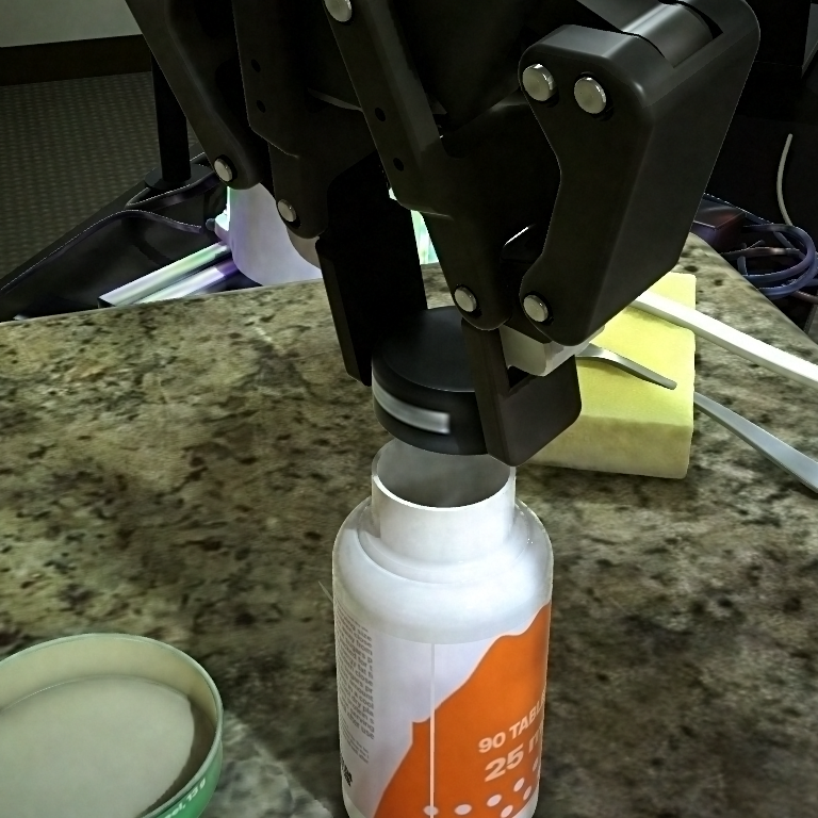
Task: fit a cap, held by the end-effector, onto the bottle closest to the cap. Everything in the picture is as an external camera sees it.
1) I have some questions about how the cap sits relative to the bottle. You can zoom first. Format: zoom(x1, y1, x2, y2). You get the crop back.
zoom(330, 290, 640, 600)
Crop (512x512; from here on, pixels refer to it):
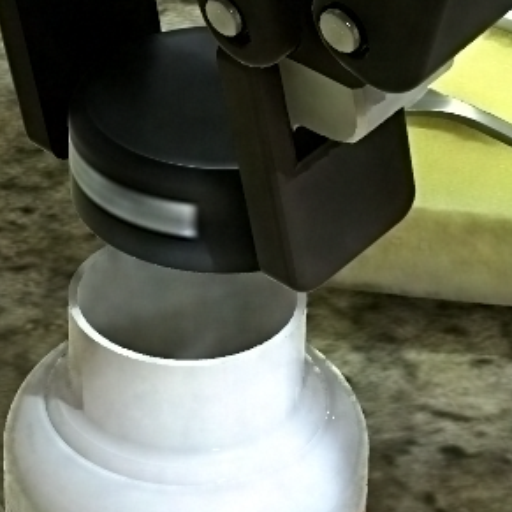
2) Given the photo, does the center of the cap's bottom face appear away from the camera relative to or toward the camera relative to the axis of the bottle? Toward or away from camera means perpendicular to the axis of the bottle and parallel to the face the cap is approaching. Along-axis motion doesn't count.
away
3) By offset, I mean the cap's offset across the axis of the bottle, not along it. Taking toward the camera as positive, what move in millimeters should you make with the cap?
4.6 mm
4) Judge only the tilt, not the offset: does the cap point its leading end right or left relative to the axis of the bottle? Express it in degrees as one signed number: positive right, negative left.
0.8
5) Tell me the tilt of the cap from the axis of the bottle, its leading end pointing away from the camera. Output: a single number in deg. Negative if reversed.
0.1
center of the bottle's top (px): (187, 294)
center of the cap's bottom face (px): (224, 188)
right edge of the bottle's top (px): (308, 296)
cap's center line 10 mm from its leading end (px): (224, 122)
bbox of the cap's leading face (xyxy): [70, 109, 379, 276]
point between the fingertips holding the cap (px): (212, 179)
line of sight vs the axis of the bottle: 54.8°
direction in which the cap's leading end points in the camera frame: [0.02, 0.84, 0.54]
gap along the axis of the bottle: 13.7 mm
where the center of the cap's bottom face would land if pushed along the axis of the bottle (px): (222, 274)
